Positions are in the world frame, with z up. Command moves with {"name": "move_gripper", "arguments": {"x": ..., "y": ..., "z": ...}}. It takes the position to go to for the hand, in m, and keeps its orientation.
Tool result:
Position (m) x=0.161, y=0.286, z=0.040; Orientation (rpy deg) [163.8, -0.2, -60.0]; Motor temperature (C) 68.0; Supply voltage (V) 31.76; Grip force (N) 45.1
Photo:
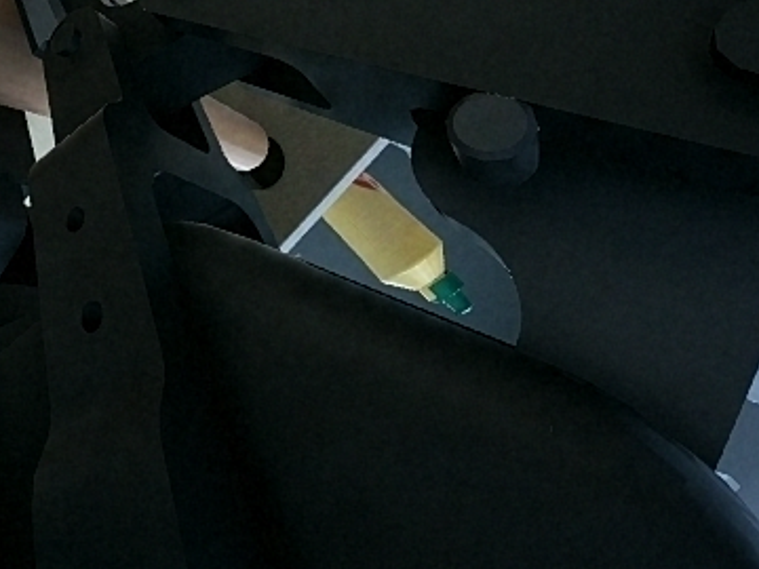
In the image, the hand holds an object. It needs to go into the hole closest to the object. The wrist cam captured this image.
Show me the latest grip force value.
45.1 N
